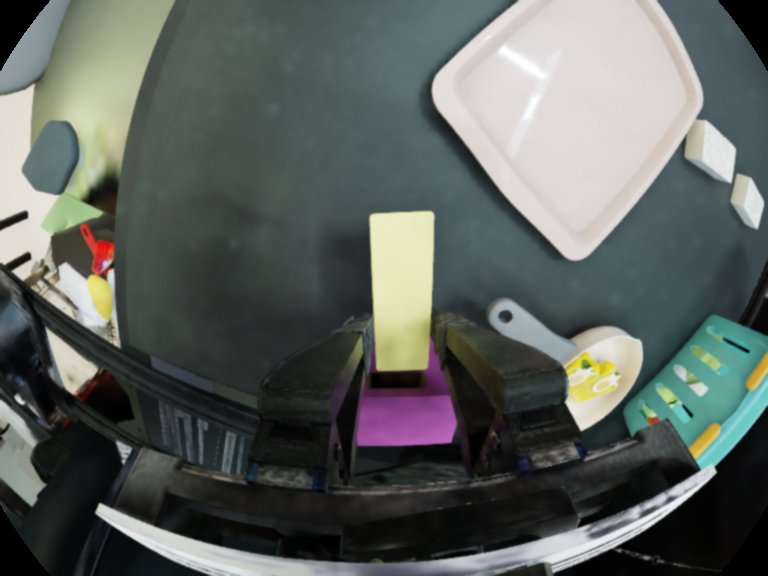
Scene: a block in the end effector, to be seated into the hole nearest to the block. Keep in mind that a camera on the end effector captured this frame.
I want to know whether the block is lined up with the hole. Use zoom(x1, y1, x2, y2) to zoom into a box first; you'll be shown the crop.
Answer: zoom(220, 170, 490, 440)
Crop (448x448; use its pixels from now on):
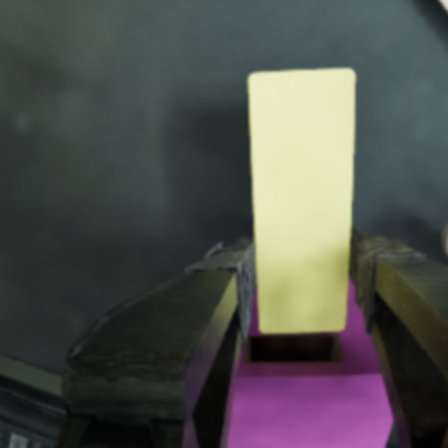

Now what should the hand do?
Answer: Swing the block's tail end 3.6° right and 5.4° to the near side, pivoting on its leading end. Shift the block 2.0 mm left and 1.5 mm to the far side. Then guide it straight in.

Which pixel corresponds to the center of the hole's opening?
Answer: (293, 348)

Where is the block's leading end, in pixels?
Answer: (301, 325)

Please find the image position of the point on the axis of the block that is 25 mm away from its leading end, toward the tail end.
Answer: (301, 252)

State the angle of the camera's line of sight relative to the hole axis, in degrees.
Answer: 47.3

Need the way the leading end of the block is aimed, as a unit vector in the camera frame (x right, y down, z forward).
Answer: [0.03, 0.94, 0.34]

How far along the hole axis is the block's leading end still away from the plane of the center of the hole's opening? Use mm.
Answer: 11.6 mm

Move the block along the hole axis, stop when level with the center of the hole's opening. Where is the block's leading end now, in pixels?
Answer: (299, 352)
